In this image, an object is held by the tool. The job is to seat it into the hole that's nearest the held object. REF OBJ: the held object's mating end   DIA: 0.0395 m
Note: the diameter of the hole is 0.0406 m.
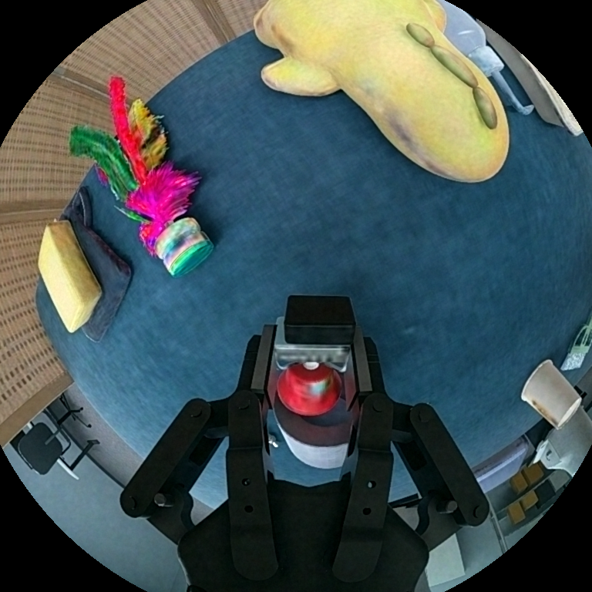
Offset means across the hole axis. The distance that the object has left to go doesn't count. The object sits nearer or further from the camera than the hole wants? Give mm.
Further, 6 mm.

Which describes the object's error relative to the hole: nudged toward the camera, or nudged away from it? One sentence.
It's nudged away from the camera.

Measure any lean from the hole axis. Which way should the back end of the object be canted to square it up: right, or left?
It should be canted left.

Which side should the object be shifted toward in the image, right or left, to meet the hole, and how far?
Right, 10 mm

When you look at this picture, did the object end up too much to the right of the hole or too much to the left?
left
